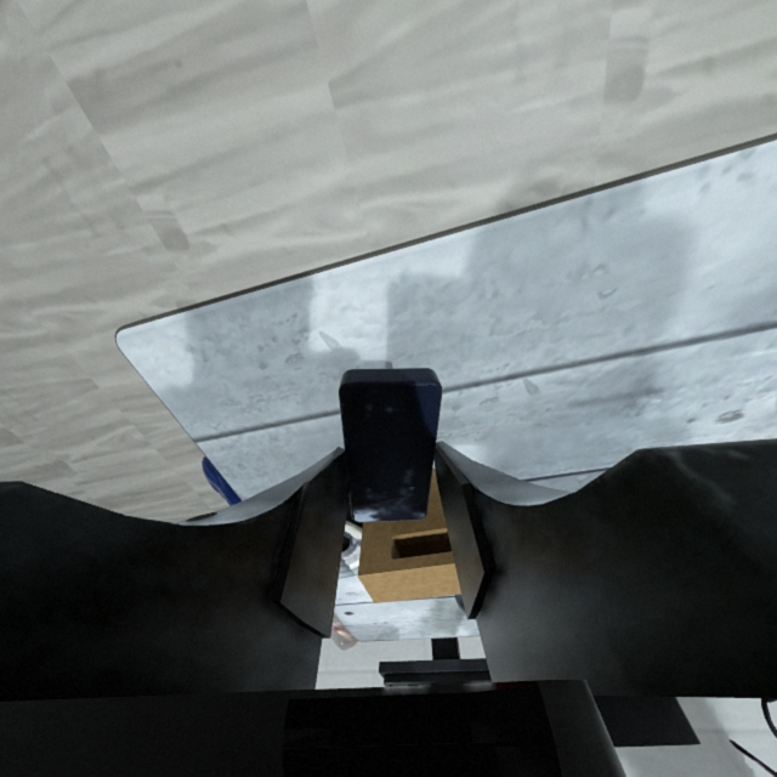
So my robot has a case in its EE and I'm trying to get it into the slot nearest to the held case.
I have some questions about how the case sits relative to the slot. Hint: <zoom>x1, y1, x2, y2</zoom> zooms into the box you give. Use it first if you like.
<zoom>240, 310, 510, 580</zoom>
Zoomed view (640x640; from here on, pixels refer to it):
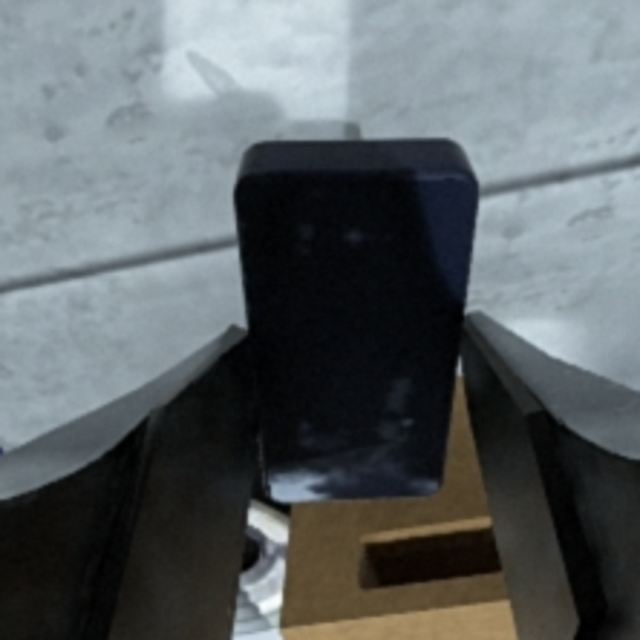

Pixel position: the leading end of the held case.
[353, 477]

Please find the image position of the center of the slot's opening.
[439, 551]

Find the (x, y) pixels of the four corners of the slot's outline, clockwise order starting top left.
[358, 535], [517, 512], [530, 568], [358, 591]

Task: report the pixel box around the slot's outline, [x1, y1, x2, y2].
[358, 512, 530, 591]

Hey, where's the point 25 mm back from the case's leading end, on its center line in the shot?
[353, 405]

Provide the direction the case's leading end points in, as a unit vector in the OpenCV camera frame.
[0.00, 0.86, 0.51]

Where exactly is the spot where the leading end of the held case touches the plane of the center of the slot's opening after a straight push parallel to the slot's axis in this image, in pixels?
[380, 542]

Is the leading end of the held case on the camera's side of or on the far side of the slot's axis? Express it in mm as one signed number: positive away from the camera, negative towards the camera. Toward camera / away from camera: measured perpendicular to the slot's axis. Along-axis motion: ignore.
8.6

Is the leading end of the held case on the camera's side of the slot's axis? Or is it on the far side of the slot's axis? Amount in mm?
8.6 mm to the far side

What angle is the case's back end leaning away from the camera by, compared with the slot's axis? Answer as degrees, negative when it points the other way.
-5

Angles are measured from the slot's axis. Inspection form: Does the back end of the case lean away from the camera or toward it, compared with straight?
The back end leans 5° toward the camera.

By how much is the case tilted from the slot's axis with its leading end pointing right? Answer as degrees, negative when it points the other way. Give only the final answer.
-15

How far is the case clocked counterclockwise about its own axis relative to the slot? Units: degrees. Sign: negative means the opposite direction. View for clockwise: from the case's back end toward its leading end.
3

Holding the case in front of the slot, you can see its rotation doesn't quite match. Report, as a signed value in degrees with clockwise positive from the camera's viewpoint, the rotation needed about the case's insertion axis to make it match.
+3 degrees

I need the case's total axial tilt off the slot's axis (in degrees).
16
